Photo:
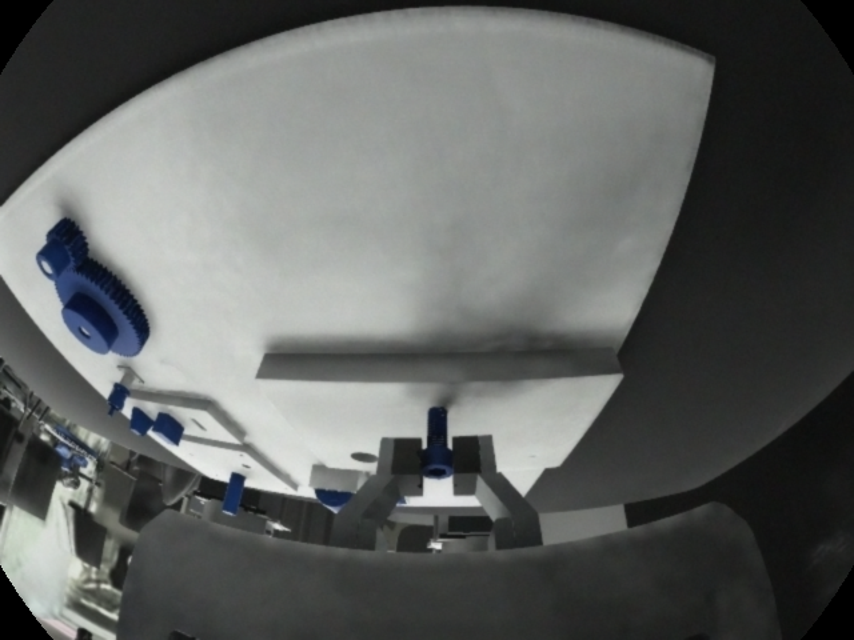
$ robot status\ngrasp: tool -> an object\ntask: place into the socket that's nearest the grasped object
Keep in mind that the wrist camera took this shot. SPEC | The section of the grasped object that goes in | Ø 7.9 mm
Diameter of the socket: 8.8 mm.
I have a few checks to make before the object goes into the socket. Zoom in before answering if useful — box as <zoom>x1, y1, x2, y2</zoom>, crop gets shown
<zoom>370, 380, 510, 520</zoom>
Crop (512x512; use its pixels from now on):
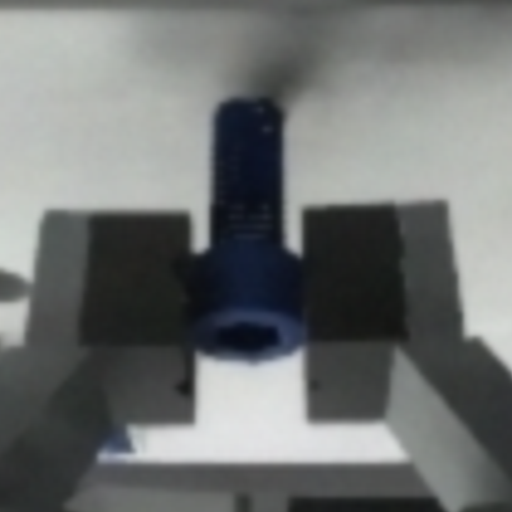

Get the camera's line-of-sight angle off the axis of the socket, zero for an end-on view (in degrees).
62

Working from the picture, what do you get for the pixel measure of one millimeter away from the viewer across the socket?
4.1

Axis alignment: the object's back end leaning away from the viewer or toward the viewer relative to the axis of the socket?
Toward

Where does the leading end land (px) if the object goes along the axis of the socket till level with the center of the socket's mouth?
(247, 105)

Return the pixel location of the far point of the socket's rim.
(251, 134)

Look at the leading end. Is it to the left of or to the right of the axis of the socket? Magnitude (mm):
0.4 mm left

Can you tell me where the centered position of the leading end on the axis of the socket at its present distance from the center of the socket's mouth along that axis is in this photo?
(251, 127)

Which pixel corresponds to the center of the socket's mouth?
(251, 116)

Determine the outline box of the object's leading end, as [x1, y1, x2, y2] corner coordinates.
[212, 95, 283, 138]

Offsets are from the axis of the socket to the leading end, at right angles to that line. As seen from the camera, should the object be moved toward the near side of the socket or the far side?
far

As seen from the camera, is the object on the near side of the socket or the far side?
near

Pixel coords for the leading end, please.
(247, 117)

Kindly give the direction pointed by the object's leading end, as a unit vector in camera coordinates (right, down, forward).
[0.02, -0.60, 0.80]

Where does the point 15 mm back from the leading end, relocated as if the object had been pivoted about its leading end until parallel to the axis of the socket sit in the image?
(245, 240)

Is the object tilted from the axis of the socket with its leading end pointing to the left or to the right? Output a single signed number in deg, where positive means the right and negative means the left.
-1
